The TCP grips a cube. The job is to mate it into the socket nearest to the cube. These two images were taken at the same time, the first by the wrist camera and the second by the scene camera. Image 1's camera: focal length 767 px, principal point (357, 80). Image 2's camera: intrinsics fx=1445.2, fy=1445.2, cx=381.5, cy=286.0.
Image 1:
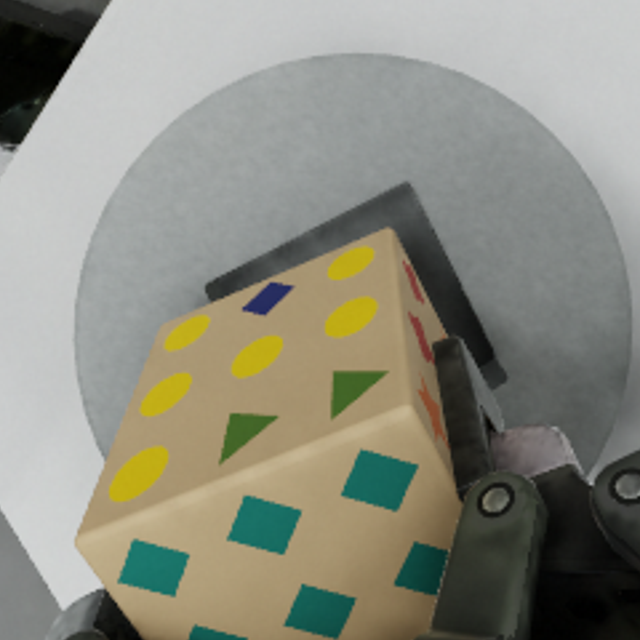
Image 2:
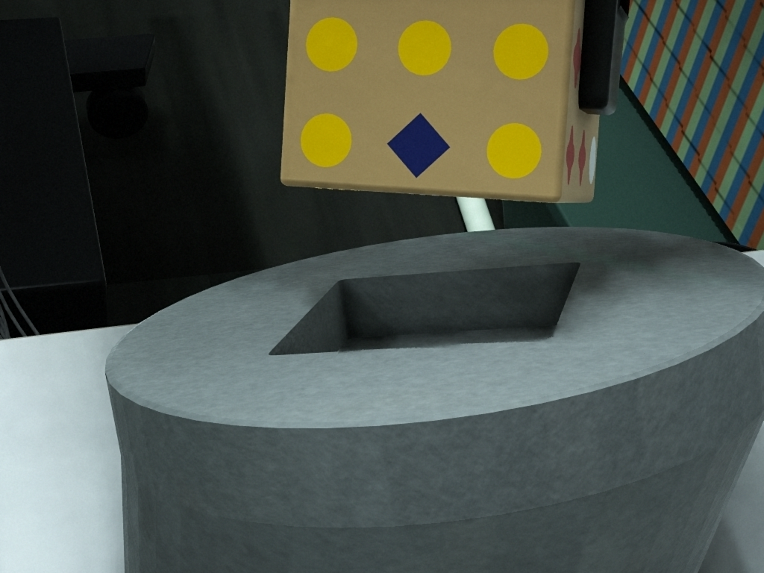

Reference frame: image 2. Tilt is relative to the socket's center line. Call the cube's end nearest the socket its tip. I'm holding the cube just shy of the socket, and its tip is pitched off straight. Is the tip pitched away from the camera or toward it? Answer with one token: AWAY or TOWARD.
TOWARD

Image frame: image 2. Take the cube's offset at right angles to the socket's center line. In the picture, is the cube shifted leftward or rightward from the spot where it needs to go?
It's shifted rightward.

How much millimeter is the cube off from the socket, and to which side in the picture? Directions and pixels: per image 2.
5.9 mm to the right

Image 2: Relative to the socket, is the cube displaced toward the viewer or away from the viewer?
Toward the viewer

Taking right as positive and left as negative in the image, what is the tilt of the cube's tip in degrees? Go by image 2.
-11°

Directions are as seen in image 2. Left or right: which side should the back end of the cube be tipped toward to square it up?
Left
